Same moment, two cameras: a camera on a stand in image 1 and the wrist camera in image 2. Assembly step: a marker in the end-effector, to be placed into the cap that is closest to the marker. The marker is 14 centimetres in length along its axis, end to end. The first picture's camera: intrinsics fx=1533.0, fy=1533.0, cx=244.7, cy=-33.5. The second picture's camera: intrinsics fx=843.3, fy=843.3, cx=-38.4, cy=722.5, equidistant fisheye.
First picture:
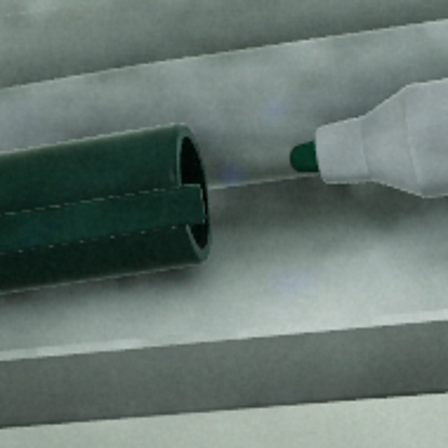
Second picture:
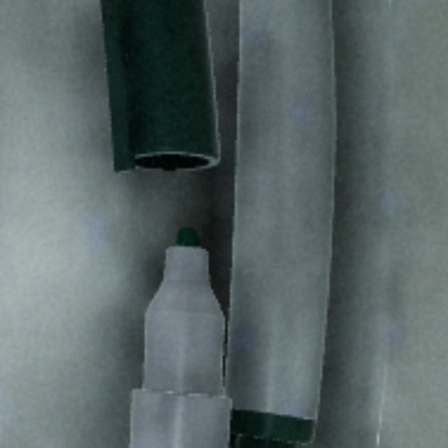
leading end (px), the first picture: (290, 160)
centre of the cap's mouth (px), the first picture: (194, 192)
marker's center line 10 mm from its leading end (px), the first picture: (369, 148)
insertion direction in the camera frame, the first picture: [-0.97, 0.18, 0.16]
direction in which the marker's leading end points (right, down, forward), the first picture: [-0.95, 0.18, 0.25]
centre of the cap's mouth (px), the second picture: (170, 162)
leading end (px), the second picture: (187, 227)
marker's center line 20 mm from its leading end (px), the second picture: (184, 337)
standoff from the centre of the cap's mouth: 12 mm
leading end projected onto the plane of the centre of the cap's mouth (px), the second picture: (183, 161)
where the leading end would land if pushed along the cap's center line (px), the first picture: (194, 175)
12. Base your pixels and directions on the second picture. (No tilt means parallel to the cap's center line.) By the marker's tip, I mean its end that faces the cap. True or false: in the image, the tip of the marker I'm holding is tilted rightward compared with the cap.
True
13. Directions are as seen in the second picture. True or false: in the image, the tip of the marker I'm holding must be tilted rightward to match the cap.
False
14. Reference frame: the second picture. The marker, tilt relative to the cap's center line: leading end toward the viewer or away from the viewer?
away
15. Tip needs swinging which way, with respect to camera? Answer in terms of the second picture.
Toward the camera.
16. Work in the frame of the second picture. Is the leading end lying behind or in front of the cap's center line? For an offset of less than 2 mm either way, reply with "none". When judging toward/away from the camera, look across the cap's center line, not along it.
none
